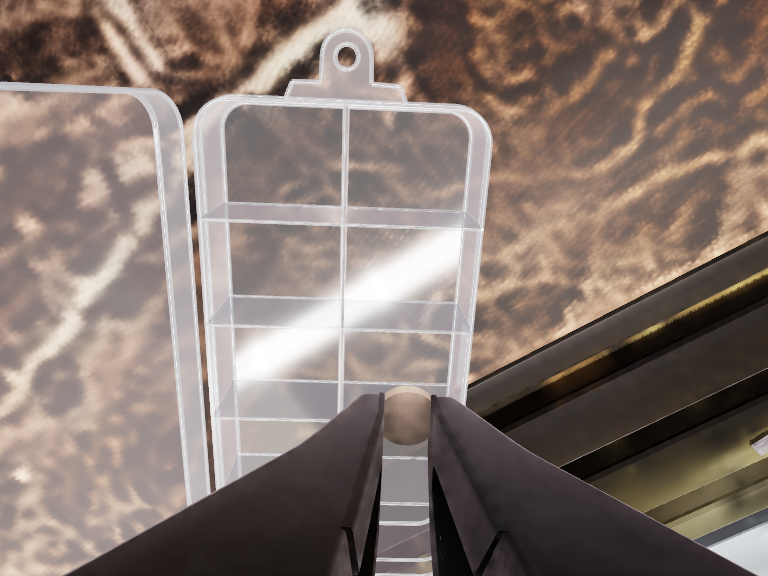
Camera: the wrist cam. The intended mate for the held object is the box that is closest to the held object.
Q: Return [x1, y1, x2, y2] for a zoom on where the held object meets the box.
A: [300, 220, 540, 460]
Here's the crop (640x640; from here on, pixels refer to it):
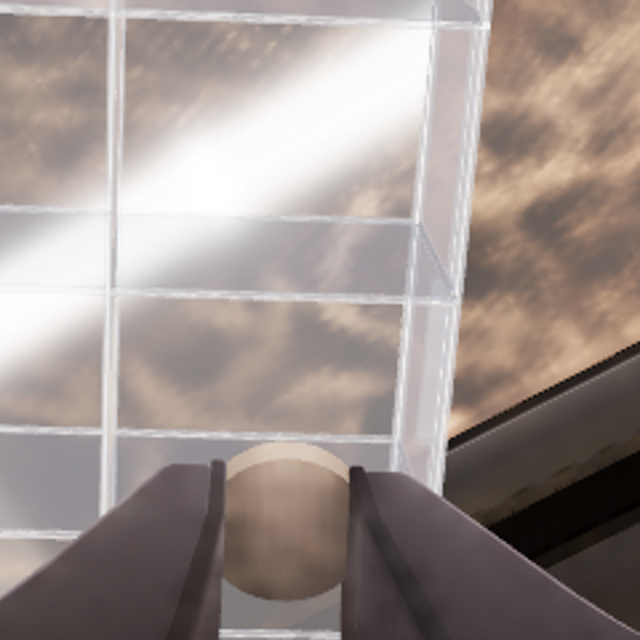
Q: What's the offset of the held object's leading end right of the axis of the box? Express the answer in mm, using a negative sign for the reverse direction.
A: 0.0
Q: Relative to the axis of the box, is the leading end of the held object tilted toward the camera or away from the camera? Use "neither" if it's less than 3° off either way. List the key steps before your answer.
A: If it were straight, the held object would be seen about 32° from end-on
It's seen about 33° from end-on
Its tail end leans 33 - 32 = 1° away from the camera, so its leading end points toward the camera
Answer: neither
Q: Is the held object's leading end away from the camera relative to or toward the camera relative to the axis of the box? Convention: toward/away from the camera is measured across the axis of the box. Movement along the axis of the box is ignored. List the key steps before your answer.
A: Leading end at [284, 503], box at [275, 421]
Gap along the axis ≈ 23.3 mm
Pushed straight in, it lands at [267, 362]
Its miss has a component of 58.8 px toward the camera
Scale that way ≈ 9.94 px/mm
Offset = 58.8 / 9.94 = 5.9 mm
Answer: toward
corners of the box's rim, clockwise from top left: [111, 295], [451, 305], [427, 539], [107, 531]
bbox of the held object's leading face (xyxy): [203, 433, 363, 571]
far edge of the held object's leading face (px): [291, 571]
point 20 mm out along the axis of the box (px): [289, 546]
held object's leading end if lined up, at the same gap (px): [292, 571]
